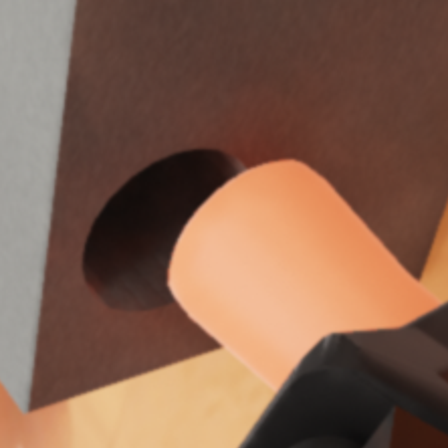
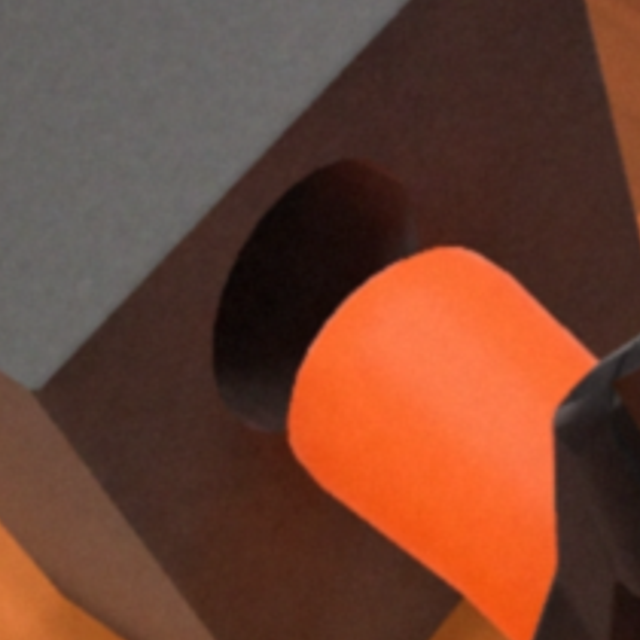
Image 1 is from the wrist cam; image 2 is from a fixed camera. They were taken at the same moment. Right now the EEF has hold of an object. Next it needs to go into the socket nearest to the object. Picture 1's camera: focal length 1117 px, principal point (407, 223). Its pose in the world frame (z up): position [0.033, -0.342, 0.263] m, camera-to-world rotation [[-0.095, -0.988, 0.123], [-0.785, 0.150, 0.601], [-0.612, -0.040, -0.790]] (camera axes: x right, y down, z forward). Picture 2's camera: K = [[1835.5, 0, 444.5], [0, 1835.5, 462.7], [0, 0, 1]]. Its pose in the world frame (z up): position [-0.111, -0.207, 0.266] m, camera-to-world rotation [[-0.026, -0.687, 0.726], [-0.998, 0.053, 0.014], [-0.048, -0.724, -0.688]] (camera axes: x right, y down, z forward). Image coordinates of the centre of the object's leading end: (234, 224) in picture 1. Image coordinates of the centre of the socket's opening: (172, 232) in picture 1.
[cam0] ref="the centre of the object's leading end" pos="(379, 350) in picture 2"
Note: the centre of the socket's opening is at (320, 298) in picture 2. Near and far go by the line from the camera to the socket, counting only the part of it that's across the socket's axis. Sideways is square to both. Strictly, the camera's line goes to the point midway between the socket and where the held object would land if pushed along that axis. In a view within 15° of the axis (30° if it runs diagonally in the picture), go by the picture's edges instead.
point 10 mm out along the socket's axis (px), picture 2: (382, 331)
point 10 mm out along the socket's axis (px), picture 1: (203, 265)
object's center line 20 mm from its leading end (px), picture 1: (308, 297)
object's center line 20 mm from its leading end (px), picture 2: (493, 448)
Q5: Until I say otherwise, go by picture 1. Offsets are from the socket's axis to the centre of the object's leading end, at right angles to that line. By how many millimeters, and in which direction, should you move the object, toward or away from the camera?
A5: 5 mm toward the camera
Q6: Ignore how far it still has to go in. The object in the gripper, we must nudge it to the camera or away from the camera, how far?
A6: To the camera, 5 mm.
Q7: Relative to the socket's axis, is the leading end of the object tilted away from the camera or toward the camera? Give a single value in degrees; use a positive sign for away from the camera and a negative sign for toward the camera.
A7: -12
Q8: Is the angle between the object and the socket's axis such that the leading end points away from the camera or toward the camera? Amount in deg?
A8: toward, 12°
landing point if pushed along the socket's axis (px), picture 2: (355, 337)
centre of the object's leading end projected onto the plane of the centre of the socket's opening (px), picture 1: (222, 211)
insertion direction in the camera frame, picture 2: [-0.75, -0.43, 0.50]
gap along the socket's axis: 4 mm
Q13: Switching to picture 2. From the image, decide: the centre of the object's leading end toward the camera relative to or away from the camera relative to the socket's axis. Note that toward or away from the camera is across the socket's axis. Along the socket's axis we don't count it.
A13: away
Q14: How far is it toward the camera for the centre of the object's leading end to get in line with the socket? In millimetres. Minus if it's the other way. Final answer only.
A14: 10
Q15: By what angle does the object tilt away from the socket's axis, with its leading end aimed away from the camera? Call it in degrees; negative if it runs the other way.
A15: -4
